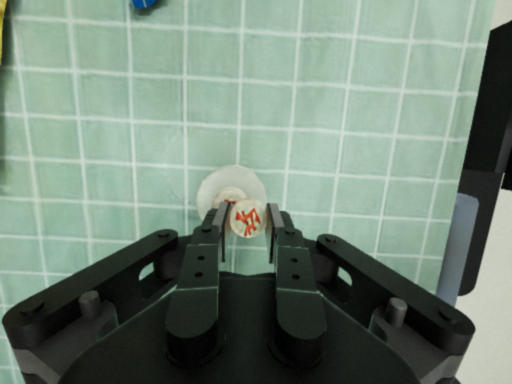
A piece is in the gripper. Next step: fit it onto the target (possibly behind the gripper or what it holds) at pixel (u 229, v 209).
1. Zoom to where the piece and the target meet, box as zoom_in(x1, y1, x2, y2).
zoom_in(180, 140, 320, 280)
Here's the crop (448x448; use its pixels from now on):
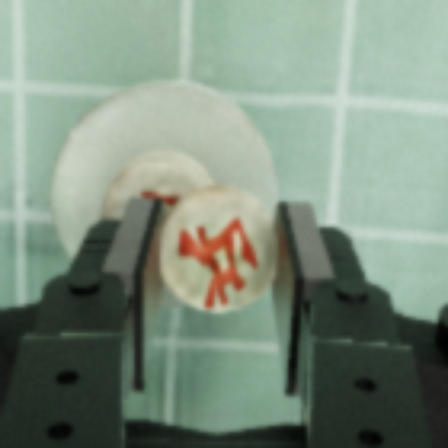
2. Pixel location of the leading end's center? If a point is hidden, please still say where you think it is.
(219, 241)
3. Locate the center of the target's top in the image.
(158, 220)
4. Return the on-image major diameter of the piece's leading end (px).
118
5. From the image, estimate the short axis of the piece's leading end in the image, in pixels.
114
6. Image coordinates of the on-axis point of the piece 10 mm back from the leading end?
(218, 254)
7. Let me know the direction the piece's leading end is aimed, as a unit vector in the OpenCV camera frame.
[-0.03, -0.16, 0.99]
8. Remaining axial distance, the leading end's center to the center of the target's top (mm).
2.6 mm
